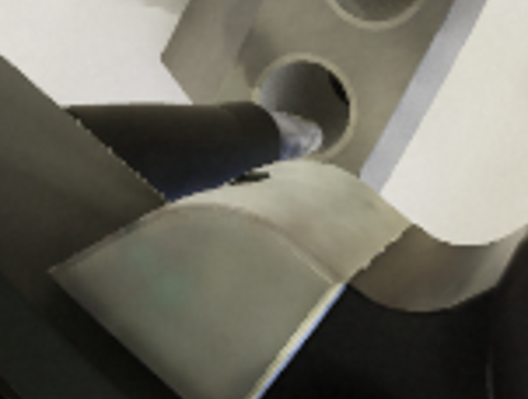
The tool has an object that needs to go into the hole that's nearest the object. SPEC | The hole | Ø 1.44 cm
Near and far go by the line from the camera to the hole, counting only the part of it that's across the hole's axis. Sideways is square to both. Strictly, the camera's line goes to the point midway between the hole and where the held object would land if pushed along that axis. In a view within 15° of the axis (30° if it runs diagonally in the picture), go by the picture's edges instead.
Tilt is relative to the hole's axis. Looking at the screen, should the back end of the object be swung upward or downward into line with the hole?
downward

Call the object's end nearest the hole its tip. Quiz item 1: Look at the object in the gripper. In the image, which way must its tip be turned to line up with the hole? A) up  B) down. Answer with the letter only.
A

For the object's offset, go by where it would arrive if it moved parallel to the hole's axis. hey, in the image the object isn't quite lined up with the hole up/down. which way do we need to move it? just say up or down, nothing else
up

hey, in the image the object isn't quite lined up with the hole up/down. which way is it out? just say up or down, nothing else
down

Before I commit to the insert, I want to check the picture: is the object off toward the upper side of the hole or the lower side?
It's off toward the lower side in the picture.
